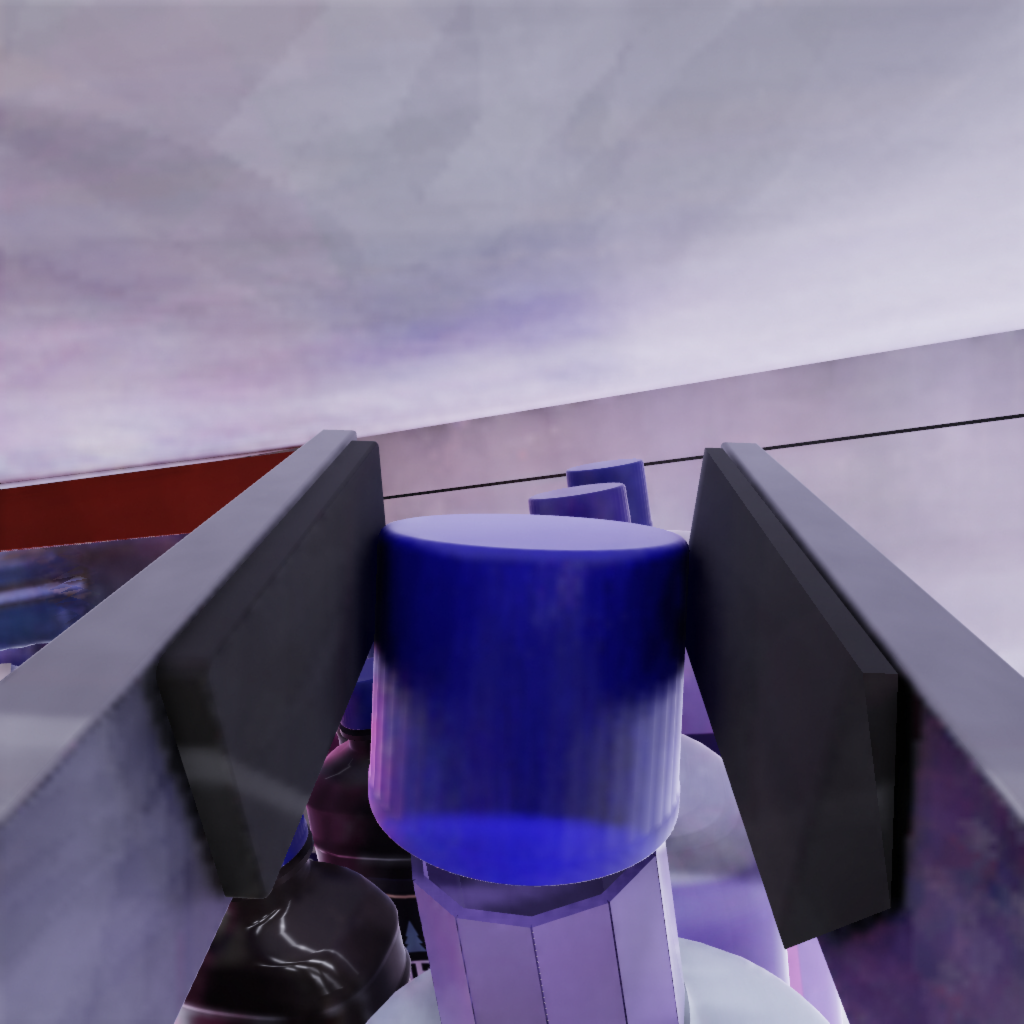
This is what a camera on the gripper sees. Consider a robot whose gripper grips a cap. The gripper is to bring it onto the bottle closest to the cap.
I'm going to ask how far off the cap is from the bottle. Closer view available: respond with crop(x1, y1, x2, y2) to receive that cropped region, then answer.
crop(260, 400, 860, 1000)
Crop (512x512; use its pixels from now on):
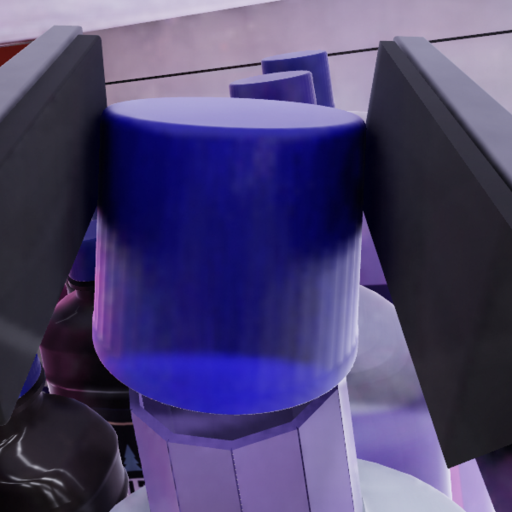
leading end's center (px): x=224, y=323
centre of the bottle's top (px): x=232, y=359
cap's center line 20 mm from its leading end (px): x=229, y=195
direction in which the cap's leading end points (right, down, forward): [-0.04, 1.00, 0.09]
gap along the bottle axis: 6 mm
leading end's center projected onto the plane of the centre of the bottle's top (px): x=230, y=360
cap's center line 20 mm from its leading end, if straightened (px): x=203, y=199
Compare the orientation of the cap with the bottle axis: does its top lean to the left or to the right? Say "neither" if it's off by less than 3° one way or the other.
right
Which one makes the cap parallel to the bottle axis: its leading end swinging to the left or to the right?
right
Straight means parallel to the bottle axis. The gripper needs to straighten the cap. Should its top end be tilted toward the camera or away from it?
toward
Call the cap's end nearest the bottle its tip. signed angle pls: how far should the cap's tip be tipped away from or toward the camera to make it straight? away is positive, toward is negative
+2°
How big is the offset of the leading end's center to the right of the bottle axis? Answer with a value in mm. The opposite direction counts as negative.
0
